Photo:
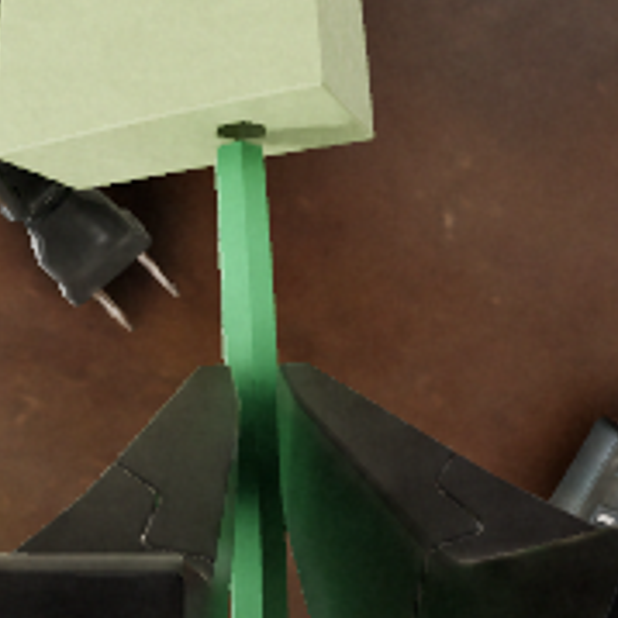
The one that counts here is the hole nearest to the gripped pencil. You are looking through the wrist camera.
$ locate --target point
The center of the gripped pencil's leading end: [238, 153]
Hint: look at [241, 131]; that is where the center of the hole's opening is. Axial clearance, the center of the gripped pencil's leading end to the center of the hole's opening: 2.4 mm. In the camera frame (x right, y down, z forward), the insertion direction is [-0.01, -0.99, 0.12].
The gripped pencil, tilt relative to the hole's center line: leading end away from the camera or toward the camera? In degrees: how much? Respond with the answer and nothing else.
Away, 14°
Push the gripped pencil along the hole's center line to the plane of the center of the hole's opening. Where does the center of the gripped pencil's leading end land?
[238, 138]
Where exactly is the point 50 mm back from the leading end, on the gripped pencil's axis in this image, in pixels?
[255, 485]
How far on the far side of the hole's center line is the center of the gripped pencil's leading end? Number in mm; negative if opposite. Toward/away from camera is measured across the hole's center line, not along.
3.3
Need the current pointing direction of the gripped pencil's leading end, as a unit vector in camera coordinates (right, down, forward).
[-0.01, -0.93, 0.36]
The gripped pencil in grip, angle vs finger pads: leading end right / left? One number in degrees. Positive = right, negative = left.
0
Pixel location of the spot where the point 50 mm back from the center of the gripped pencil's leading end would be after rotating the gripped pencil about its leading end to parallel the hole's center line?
[246, 489]
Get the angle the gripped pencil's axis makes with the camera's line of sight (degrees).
58°
